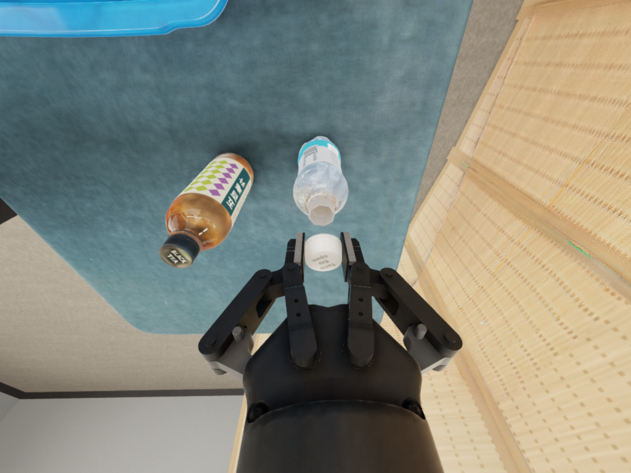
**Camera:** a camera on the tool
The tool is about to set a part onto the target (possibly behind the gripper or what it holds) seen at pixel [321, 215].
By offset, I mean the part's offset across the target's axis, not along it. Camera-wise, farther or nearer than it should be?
Farther
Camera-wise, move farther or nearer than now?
Nearer
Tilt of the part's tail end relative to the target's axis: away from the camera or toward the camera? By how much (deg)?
away, 11 degrees
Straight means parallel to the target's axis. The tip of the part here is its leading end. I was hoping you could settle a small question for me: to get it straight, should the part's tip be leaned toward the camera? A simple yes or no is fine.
No
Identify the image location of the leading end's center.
(322, 245)
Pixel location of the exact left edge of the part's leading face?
(304, 246)
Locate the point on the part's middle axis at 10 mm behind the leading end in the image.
(323, 255)
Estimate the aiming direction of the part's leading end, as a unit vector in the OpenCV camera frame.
[-0.02, -0.76, 0.65]
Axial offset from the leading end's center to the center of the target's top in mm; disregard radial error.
36 mm
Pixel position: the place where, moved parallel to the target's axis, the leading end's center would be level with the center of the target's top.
(321, 220)
